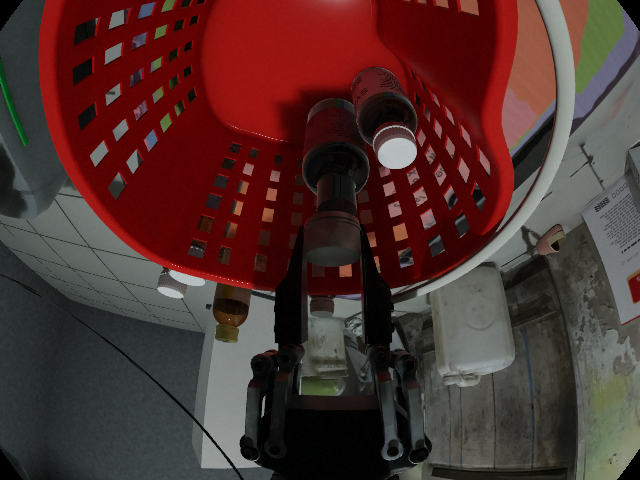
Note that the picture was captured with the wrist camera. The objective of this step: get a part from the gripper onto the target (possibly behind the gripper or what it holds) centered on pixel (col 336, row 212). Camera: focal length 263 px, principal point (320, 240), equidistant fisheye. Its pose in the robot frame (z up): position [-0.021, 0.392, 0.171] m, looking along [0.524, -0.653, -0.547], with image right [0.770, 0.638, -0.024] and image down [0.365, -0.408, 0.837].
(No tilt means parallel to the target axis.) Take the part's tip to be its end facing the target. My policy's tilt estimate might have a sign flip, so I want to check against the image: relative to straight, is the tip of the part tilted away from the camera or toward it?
The tip is tilted toward the camera.
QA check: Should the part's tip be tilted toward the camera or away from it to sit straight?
The tip should be tilted 8° away from the camera.
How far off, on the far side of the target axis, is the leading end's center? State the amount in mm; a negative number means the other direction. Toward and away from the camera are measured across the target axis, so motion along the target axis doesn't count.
+1.5
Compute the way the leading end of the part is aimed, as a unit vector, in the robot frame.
[-0.10, 0.10, -0.99]
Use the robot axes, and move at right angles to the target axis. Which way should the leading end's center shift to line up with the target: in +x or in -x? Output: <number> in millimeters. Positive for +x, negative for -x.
+0.8
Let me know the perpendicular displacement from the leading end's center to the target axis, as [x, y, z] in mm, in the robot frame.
[0.8, 2.8, 0.0]
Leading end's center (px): (332, 224)
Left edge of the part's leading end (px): (304, 225)
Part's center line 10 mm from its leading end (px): (332, 241)
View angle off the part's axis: 61 degrees
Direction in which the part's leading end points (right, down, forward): [0.01, -0.90, 0.43]
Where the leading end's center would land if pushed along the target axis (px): (332, 214)
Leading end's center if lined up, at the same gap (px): (336, 222)
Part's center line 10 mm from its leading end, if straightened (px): (332, 240)
